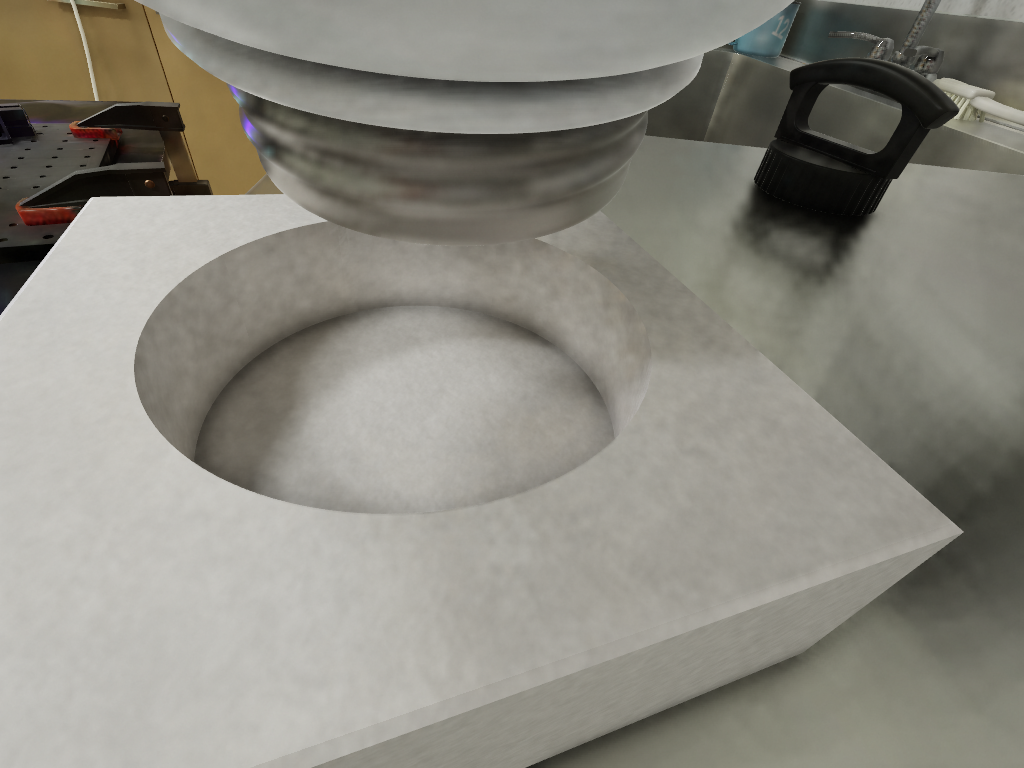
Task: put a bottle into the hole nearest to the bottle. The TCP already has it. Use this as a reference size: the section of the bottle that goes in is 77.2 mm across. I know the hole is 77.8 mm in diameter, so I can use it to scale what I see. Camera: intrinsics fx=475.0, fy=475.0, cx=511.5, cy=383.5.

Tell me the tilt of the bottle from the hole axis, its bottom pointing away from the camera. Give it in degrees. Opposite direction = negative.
10
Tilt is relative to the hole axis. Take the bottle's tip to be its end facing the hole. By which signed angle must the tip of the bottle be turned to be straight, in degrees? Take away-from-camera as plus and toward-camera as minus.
-10°
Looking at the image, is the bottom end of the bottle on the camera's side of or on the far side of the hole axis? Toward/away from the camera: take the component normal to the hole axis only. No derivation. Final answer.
Far side
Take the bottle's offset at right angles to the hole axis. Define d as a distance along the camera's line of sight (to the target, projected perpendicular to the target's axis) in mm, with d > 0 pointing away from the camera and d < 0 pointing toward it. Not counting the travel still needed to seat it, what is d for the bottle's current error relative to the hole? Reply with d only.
15.6
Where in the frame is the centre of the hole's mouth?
[417, 310]
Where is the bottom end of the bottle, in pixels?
[451, 141]
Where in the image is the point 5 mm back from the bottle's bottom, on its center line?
[451, 107]
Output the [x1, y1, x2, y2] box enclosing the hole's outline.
[134, 215, 651, 513]
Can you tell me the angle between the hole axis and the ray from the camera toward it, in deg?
57
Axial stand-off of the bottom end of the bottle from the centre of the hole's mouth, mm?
22.2 mm
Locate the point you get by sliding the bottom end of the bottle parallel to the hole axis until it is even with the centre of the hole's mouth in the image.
[449, 266]
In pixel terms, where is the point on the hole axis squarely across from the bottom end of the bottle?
[412, 170]
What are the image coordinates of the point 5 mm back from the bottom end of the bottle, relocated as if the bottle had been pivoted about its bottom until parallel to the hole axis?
[452, 105]
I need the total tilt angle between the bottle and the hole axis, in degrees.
10
